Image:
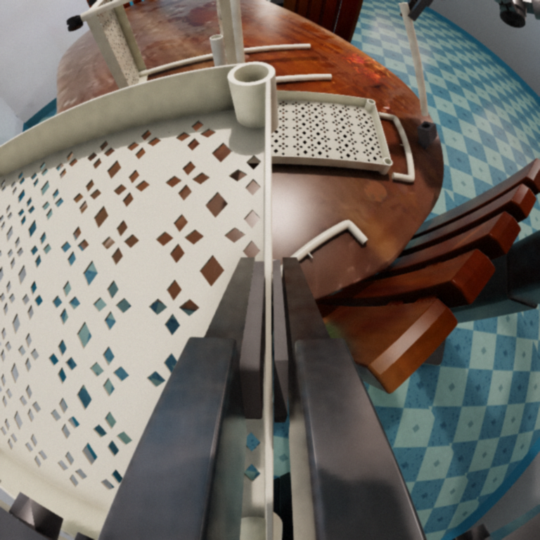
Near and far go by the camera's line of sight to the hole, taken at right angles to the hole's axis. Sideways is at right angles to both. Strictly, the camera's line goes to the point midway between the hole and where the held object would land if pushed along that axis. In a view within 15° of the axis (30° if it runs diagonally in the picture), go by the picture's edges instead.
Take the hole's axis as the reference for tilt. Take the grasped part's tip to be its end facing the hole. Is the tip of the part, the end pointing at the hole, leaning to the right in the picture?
No

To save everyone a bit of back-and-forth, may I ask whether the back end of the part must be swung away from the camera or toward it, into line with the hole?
Away

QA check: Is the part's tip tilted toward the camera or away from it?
The tip is tilted 4° away from the camera.
